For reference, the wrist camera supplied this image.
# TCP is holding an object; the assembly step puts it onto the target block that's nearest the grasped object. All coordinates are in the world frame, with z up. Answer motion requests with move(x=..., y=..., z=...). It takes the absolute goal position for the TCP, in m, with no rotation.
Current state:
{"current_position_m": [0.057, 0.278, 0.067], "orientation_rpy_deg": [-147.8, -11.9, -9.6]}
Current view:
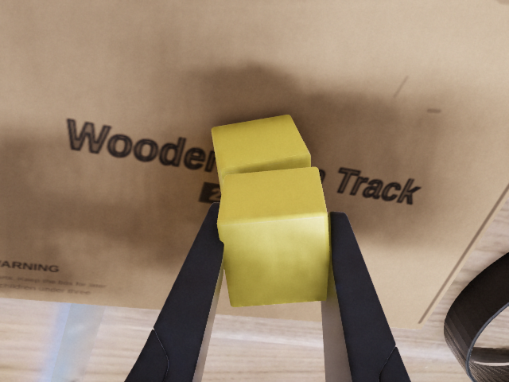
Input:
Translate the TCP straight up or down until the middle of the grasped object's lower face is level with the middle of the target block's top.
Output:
move(x=0.057, y=0.278, z=0.061)
